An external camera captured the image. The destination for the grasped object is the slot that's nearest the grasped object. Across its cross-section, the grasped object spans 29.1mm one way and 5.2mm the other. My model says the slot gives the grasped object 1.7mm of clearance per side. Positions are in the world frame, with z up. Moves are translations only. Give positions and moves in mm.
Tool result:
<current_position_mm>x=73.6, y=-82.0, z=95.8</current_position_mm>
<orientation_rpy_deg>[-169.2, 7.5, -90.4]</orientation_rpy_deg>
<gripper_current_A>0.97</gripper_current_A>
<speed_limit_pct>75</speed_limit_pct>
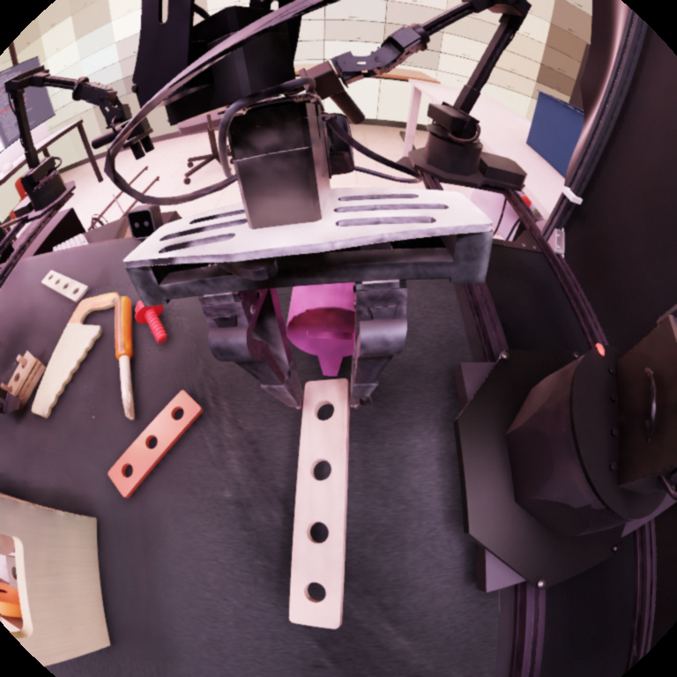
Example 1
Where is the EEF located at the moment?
x=73.6, y=-82.0, z=95.8
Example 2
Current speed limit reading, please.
75%
